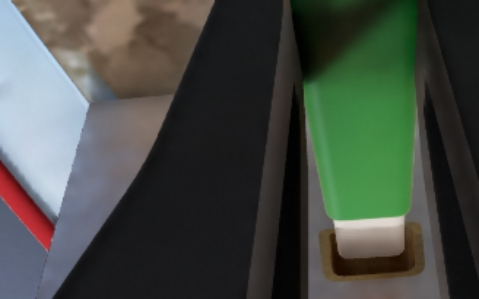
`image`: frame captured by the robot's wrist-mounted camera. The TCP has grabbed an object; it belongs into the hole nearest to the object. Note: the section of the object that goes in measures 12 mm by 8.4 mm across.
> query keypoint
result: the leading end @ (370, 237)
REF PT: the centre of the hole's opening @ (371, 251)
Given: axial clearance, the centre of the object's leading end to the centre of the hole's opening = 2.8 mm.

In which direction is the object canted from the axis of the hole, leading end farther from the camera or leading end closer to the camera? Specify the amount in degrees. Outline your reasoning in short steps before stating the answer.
If it were straight, the object would be seen about 47° from end-on
It's seen about 20° from end-on
Its tail end leans 47 - 20 = 27° closer to the camera, so its leading end points farther from the camera
Answer: 27° farther

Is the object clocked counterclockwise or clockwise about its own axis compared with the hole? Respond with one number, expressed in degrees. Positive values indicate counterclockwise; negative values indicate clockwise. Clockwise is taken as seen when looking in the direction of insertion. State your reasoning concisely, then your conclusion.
Across its leading end, its midline runs from (337, 239) to (402, 235)
Matched to the hole, that would run from (337, 239) to (402, 234)
So it's rolled about 1° clockwise
Answer: -1

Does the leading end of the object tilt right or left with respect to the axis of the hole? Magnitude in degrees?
0°

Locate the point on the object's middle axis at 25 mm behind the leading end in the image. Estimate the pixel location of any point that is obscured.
(365, 169)

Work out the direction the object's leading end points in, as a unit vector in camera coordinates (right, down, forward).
[0.12, 0.50, 0.86]

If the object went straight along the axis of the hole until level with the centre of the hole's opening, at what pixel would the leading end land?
(371, 251)

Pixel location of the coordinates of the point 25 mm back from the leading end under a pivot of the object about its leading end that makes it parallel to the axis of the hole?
(357, 100)

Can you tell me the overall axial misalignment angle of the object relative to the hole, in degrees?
27
